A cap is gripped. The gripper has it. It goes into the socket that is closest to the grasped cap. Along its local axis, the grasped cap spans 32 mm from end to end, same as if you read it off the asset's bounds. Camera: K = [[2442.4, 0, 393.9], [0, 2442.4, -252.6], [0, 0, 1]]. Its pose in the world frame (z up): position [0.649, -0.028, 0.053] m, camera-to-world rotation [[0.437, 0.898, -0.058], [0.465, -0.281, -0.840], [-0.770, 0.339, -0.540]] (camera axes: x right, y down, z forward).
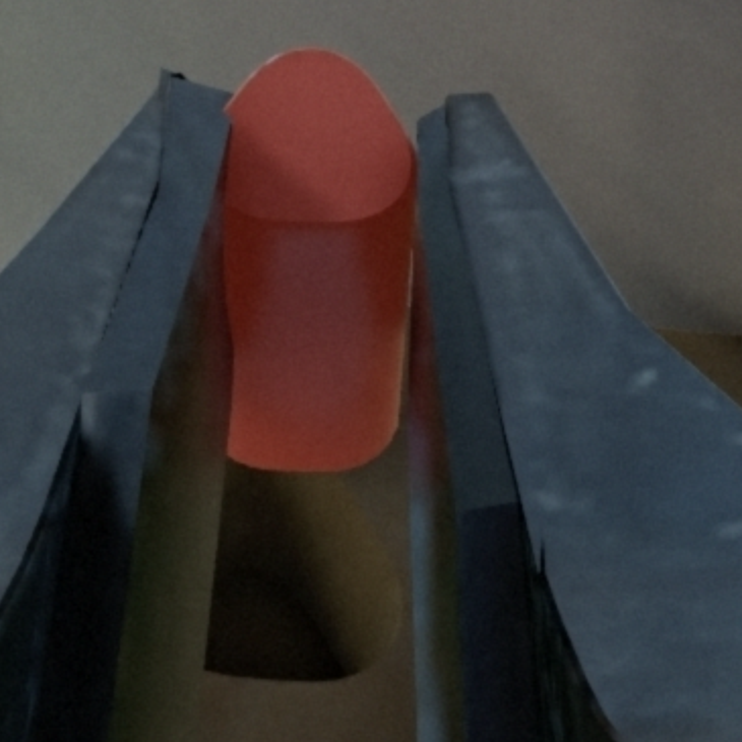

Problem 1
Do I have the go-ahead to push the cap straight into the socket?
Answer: Not yet. Swing the cap's tail end 4.9° right and 8.4° to the far side, pivoting on its leading end. Shift the cap 3.7 mm to the near side. Then slide it straight in.

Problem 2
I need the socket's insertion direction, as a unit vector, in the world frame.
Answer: [0.55, -0.84, 0.00]

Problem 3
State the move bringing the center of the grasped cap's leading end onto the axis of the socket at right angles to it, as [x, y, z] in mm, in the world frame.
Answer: [2.6, 1.7, 2.2]

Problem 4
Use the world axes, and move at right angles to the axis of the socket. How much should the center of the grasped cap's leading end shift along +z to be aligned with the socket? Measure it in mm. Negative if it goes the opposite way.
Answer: 2.2

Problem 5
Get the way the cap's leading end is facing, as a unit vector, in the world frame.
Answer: [0.51, -0.84, -0.17]
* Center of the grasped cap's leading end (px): (302,391)
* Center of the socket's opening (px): (274,570)
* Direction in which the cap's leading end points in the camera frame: [-0.04, 0.64, 0.77]
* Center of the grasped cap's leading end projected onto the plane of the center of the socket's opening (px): (272,520)
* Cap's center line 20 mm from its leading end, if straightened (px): (343,211)
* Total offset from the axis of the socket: 3.8 mm
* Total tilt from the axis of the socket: 9.7°
